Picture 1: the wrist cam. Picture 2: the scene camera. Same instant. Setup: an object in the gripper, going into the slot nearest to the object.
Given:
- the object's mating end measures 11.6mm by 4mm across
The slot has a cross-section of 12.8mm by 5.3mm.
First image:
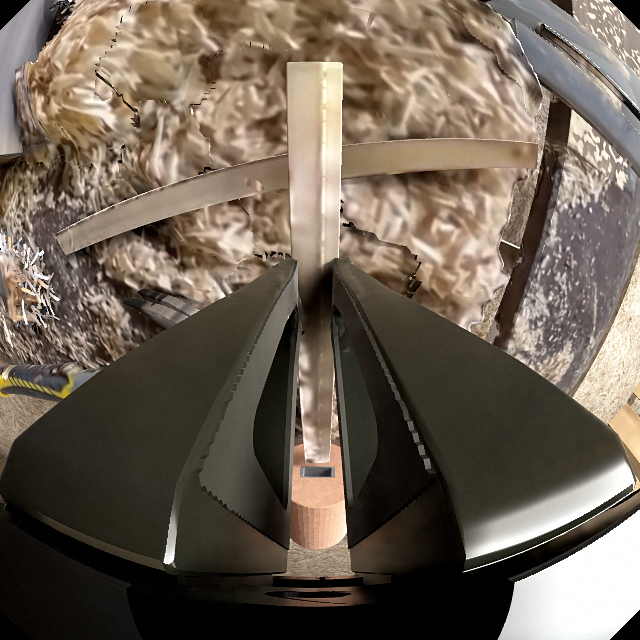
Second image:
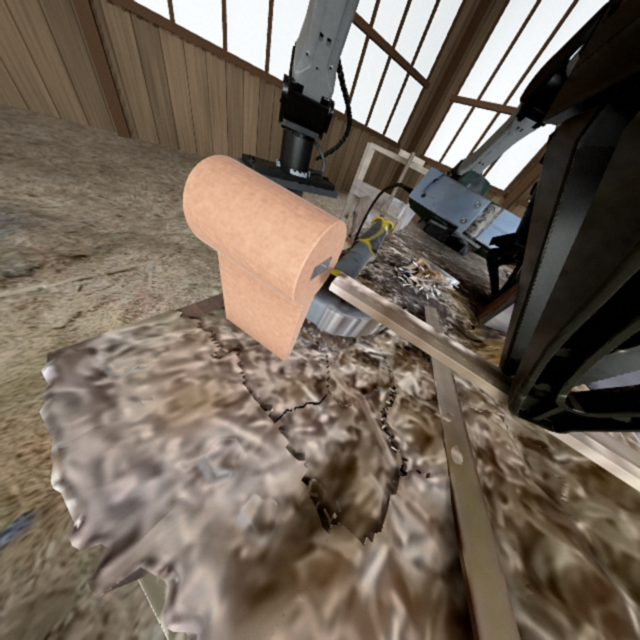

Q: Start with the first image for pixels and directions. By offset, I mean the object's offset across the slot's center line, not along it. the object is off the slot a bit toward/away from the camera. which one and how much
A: away, 1.7 mm
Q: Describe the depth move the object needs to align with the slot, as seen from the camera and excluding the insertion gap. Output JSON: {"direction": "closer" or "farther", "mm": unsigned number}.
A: {"direction": "closer", "mm": 1.7}
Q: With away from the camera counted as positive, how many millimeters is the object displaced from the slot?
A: 1.7 mm
